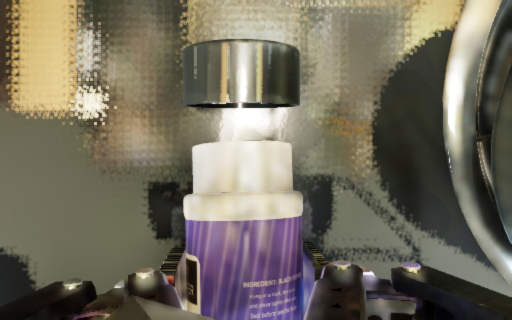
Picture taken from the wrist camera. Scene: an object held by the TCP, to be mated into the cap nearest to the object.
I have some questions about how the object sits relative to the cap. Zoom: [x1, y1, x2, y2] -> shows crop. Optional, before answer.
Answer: [90, 20, 390, 320]
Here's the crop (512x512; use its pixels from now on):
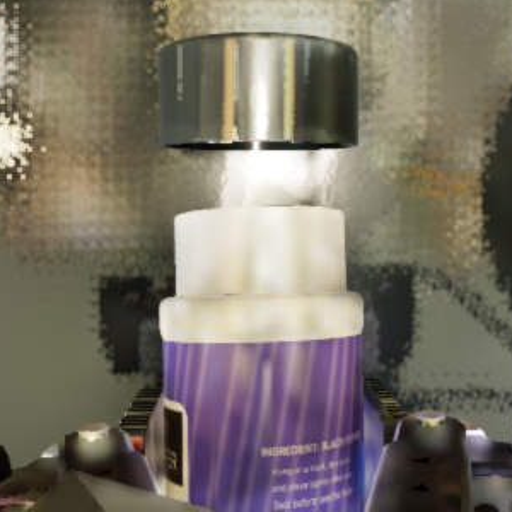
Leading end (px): [259, 215]
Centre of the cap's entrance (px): [258, 146]
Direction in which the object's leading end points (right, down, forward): [-0.03, -1.00, 0.08]
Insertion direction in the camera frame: [0.00, -1.00, -0.09]
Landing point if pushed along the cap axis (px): [259, 146]
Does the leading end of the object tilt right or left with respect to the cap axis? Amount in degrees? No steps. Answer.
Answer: 1° left
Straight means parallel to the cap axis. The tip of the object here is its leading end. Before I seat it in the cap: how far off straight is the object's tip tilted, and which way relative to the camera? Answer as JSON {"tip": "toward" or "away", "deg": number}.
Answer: {"tip": "away", "deg": 9}
